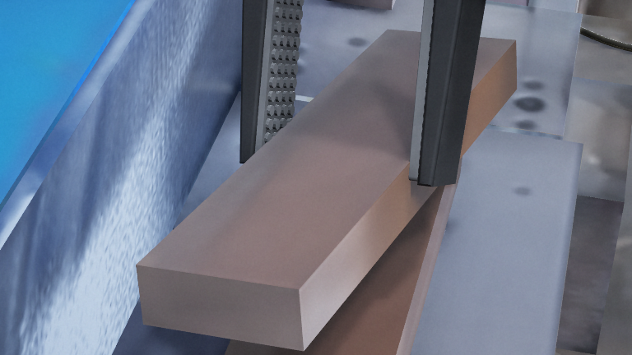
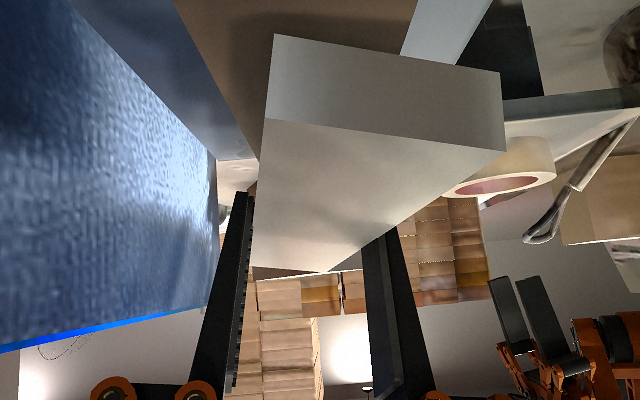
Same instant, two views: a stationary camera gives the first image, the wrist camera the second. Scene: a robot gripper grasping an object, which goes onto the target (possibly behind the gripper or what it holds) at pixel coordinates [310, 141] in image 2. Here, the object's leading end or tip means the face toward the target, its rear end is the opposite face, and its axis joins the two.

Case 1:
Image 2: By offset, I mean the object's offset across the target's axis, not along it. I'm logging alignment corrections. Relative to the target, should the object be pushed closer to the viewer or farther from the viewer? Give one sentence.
It should be pushed closer to the viewer.

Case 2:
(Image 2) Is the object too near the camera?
No

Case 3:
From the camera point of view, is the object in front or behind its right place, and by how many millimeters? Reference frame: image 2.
Behind, 12.0 mm

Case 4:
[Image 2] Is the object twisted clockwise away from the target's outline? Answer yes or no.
Yes

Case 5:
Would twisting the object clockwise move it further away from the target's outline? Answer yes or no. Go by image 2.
Yes

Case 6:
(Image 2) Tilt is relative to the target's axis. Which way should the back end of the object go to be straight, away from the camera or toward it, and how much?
Away from the camera, 7.2 degrees.

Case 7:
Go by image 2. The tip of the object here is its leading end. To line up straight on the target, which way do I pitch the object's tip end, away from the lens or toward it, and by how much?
Toward the lens, 7.2°

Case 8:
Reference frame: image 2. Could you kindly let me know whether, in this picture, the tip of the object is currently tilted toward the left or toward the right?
The tip is tilted toward the right.

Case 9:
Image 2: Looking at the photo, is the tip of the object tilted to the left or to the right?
To the right.
